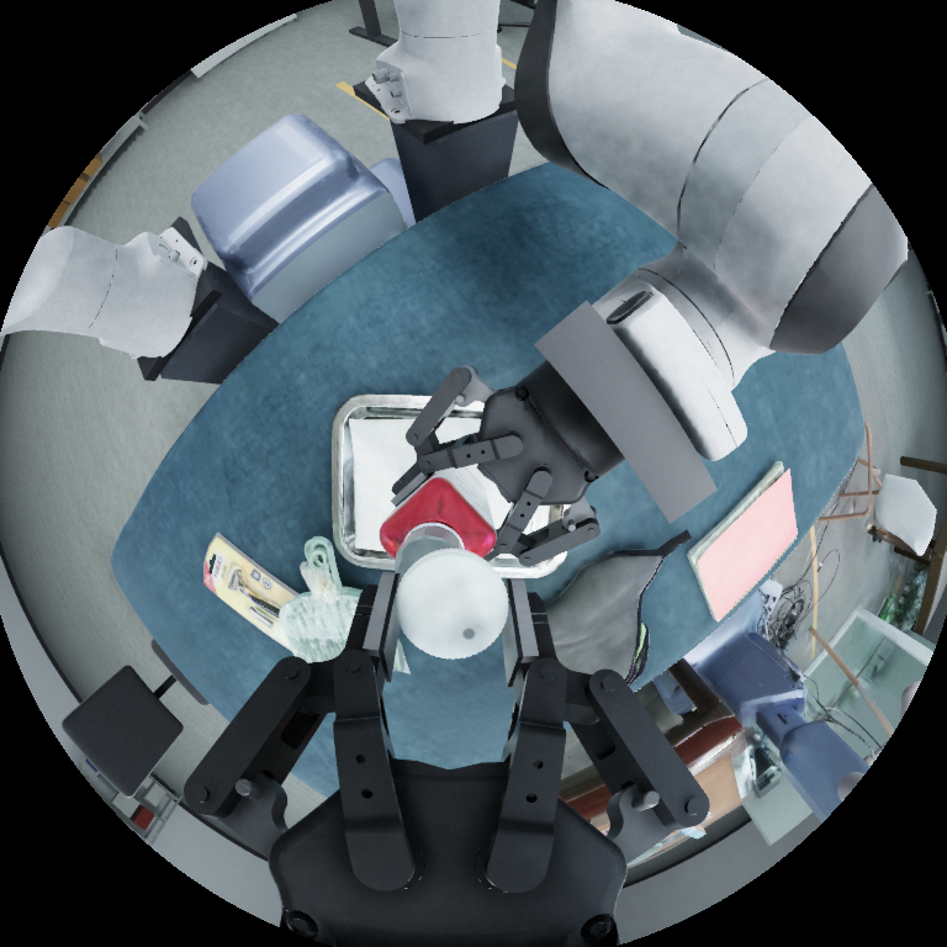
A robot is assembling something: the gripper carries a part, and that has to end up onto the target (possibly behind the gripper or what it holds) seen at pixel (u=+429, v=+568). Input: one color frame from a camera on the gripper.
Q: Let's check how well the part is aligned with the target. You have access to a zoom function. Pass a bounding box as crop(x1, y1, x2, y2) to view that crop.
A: crop(330, 480, 550, 700)
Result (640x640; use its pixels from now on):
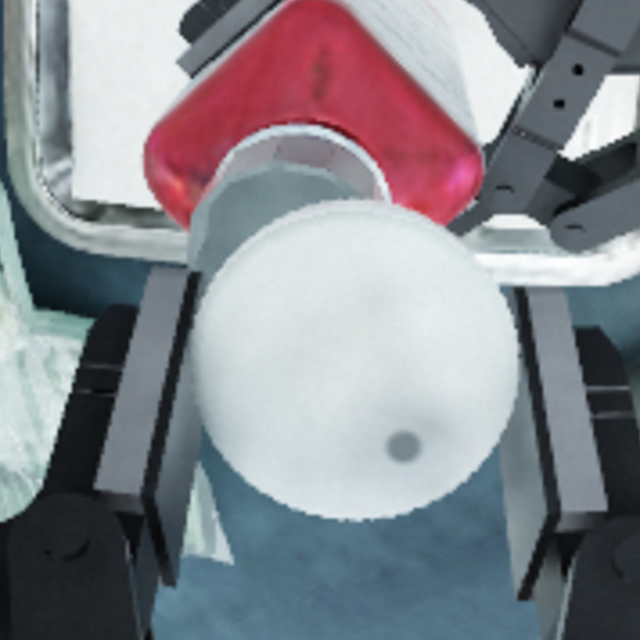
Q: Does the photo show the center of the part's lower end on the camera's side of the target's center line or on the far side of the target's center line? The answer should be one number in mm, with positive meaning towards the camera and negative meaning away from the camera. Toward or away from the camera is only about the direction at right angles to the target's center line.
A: 3.8
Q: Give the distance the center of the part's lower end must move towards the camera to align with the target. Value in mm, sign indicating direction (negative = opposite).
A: -3.8
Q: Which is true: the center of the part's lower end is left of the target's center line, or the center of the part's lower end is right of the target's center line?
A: Right
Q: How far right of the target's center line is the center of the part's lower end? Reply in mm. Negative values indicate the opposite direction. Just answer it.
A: 12.0
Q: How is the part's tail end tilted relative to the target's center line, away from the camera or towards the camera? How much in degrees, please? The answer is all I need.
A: Towards, 19°
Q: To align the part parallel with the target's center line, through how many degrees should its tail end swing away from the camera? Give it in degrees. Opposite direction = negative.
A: 19
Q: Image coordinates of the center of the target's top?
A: [288, 258]
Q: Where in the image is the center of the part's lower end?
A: [355, 344]
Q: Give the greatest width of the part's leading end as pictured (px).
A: 297 px
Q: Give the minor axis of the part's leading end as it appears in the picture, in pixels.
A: 282 px
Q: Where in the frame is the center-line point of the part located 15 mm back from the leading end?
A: [354, 366]
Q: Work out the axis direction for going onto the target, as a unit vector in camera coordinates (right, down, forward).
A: [-0.02, -0.15, 0.99]
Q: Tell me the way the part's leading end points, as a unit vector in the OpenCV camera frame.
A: [-0.05, 0.18, 0.98]
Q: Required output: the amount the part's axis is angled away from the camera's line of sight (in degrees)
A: 11°
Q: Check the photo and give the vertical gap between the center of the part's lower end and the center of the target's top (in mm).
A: 32.4 mm
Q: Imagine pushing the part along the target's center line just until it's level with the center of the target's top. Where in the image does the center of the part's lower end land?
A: [361, 249]
